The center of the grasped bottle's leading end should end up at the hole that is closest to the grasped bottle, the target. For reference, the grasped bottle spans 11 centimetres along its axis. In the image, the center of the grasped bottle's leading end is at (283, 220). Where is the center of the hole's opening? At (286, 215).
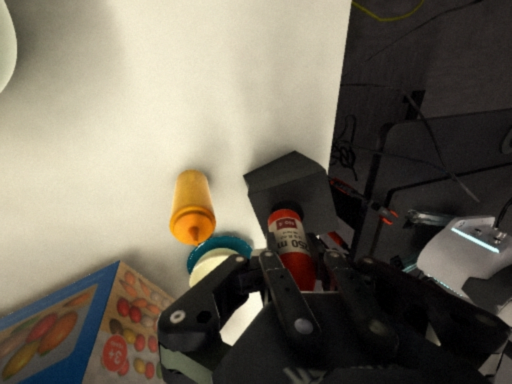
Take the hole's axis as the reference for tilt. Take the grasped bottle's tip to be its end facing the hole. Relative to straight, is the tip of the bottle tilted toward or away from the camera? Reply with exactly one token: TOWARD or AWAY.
TOWARD
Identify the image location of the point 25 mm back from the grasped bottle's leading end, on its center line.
(287, 238)
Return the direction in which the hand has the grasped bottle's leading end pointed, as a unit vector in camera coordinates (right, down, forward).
[-0.02, -0.55, 0.84]
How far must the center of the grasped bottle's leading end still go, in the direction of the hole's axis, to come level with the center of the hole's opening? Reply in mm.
8.4 mm
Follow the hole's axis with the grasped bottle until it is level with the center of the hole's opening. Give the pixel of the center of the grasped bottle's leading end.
(282, 216)
